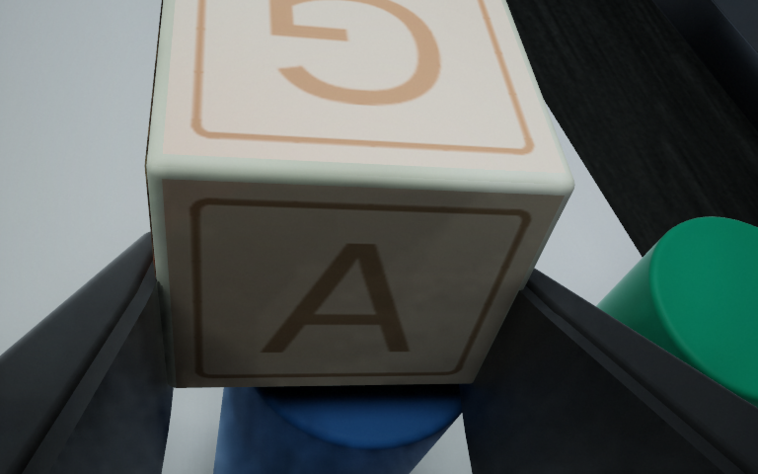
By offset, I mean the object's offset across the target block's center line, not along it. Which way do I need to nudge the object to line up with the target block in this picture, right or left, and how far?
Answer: Right, 6 mm
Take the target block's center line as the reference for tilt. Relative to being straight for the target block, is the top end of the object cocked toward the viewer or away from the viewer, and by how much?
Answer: Away from the viewer, 6.5°
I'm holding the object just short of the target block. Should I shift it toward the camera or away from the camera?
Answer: I should shift it toward the camera.
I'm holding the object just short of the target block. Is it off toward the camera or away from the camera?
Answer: It's off away from the camera.
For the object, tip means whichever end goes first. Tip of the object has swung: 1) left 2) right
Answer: 2
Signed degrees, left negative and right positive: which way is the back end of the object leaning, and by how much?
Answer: -3.5°
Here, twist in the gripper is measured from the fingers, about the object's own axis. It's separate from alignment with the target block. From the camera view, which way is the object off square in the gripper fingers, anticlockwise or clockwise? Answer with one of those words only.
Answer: anticlockwise
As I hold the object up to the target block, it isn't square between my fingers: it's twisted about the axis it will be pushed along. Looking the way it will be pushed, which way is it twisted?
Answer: Counterclockwise
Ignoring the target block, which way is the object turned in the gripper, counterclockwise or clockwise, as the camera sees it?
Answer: It's turned counterclockwise in the gripper.
